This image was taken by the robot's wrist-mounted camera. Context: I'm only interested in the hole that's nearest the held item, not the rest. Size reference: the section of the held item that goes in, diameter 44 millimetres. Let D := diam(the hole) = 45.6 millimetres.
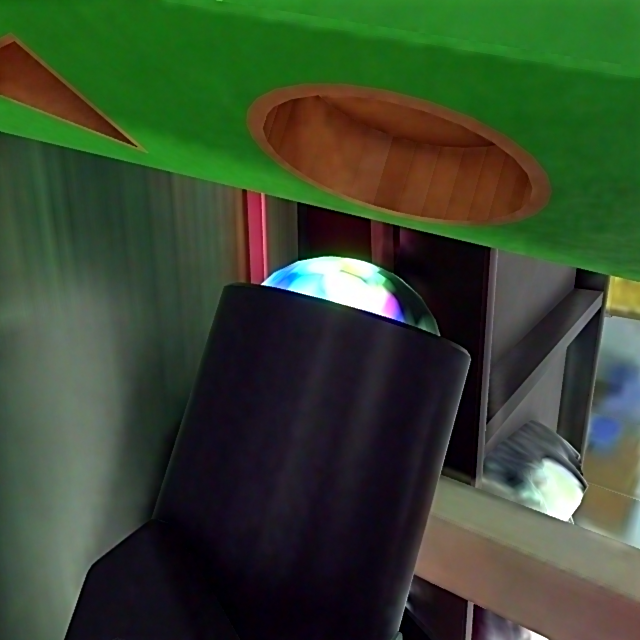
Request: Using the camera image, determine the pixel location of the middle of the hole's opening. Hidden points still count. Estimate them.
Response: (392, 169)
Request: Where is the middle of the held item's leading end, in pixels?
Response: (362, 264)
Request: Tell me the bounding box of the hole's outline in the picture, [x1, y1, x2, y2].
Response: [262, 95, 531, 220]
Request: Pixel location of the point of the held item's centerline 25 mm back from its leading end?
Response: (323, 401)
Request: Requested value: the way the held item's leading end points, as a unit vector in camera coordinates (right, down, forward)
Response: [0.28, -0.96, 0.09]
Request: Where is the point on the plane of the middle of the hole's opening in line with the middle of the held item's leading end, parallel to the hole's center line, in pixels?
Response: (387, 180)
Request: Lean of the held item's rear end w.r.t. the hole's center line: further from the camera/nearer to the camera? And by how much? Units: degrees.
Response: 0.9 degrees nearer
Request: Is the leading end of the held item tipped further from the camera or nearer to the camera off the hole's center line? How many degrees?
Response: 0.9 degrees further
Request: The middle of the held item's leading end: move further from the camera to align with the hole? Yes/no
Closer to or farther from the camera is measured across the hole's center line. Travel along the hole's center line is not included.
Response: no
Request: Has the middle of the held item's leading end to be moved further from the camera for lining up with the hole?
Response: no
